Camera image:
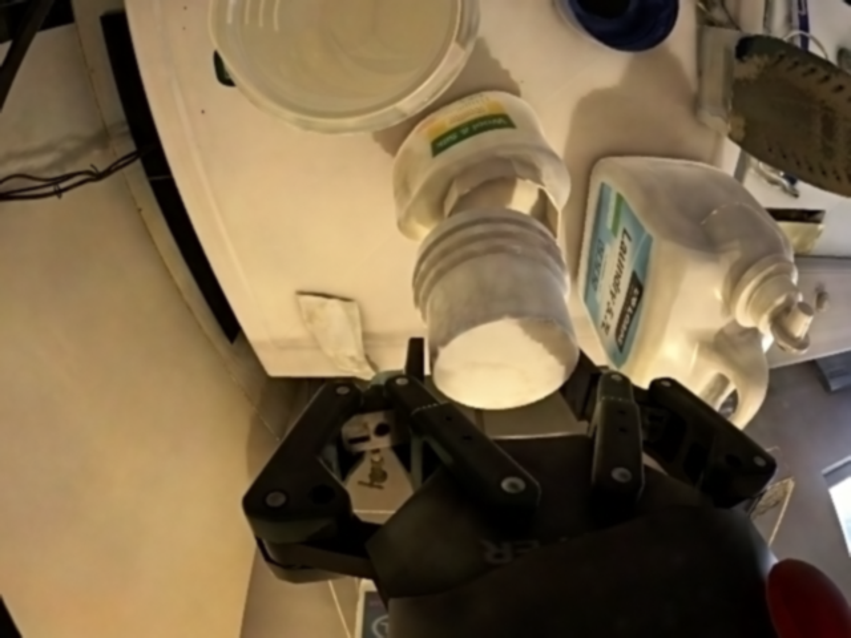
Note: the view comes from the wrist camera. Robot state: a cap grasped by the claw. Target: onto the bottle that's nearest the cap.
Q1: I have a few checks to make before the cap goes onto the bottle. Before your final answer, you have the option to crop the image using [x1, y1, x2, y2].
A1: [320, 130, 620, 430]
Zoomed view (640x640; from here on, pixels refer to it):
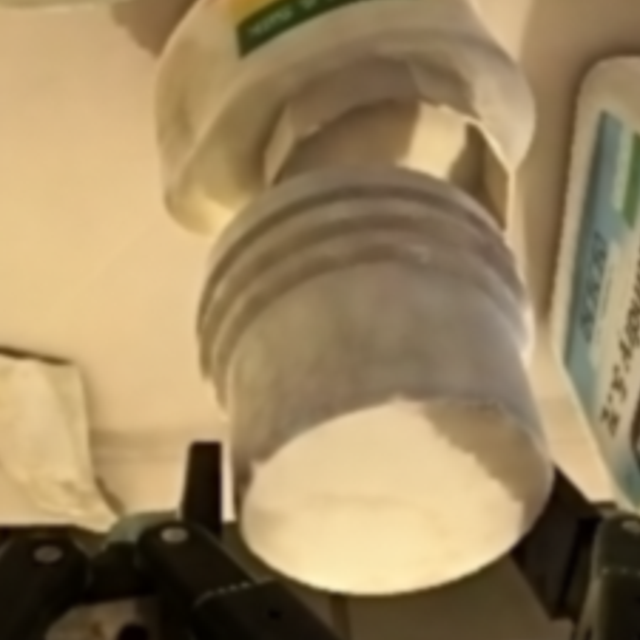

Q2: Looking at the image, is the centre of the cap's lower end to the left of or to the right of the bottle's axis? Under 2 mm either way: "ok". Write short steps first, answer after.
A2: Leading end at [359, 299], bottle at [393, 212]
Gap along the axis ≈ 26.2 mm
Pushed straight on, it lands at [347, 239]
Its miss has a component of 50.8 px left
Scale that way ≈ 3.86 px/mm
Offset = 50.8 / 3.86 = 13.2 mm
So: Left

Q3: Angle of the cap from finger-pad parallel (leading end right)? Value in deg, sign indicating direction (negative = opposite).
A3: 0

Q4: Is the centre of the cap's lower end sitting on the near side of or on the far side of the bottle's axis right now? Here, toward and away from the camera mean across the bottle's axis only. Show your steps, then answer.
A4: Leading end at [359, 299], bottle at [393, 212]
Gap along the axis ≈ 26.2 mm
Pushed straight on, it lands at [347, 239]
Its miss has a component of 16.4 px to the far side
Scale that way ≈ 3.26 px/mm
Offset = 16.4 / 3.26 = 5.0 mm
So: Far side
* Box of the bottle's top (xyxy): [267, 96, 513, 311]
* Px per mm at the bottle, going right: 3.9
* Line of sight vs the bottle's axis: 32°
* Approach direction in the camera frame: [0.02, -0.69, 0.72]
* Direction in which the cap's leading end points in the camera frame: [0.01, -0.70, 0.72]
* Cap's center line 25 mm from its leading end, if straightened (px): [372, 370]
